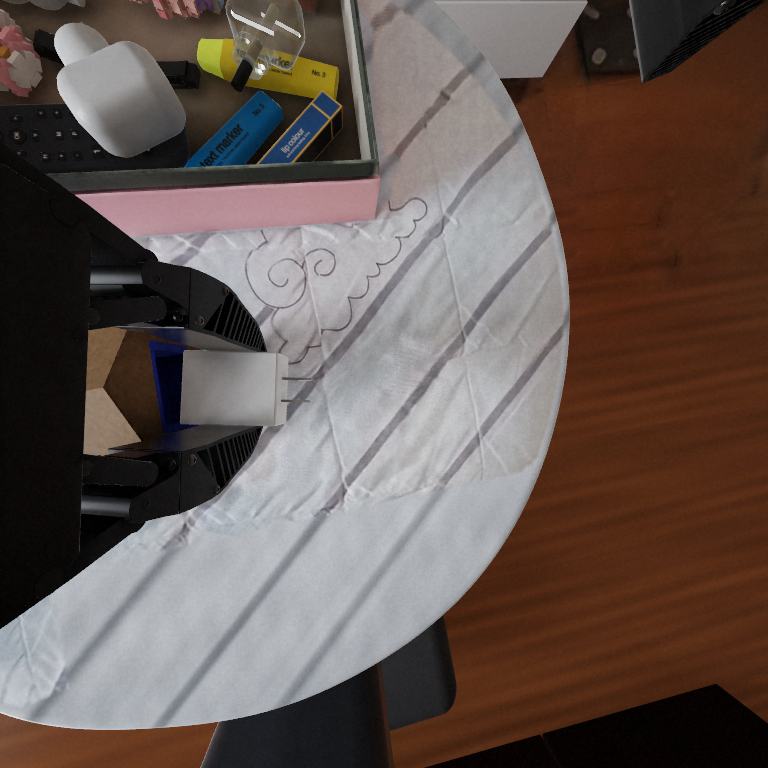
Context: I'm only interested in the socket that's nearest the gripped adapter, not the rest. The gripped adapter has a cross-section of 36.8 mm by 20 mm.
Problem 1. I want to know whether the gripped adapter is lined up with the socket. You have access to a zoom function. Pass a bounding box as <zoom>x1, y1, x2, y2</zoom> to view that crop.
<zoom>130, 260, 380, 510</zoom>
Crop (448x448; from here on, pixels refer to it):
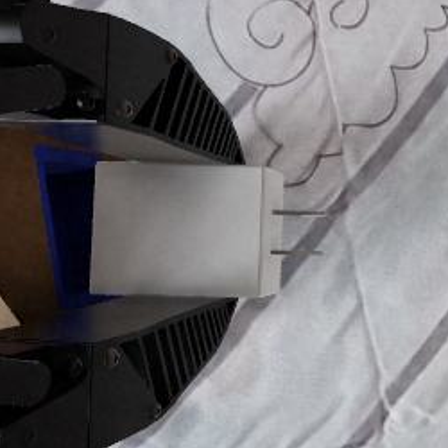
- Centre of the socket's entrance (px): [81, 227]
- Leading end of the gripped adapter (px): [110, 228]
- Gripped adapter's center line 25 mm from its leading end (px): [197, 230]
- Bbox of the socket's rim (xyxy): [42, 159, 116, 295]
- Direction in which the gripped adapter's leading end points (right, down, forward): [-1.00, -0.02, -0.02]
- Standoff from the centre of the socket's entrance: 8.8 mm
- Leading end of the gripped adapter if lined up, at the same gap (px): [109, 222]
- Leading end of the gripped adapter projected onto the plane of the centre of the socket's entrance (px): [83, 233]
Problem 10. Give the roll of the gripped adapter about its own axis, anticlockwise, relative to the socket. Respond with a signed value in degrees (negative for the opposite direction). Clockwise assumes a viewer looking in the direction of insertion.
-1.8
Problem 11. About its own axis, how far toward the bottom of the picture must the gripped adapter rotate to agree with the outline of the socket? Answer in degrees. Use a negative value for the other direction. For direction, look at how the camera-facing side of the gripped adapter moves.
1.8
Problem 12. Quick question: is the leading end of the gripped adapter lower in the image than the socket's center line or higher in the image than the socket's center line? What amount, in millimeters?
Lower, 1.9 mm
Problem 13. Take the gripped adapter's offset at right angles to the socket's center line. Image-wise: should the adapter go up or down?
Up
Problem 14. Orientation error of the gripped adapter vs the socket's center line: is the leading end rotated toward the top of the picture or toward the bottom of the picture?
Up
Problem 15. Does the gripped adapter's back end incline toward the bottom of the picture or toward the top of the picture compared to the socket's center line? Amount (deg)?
Down, 11.9°
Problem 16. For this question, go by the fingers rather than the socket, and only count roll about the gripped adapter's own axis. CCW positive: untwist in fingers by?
+2.3°
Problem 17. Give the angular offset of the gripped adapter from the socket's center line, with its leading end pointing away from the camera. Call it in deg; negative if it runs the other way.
-6.3
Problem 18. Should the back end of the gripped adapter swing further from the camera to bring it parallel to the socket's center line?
No
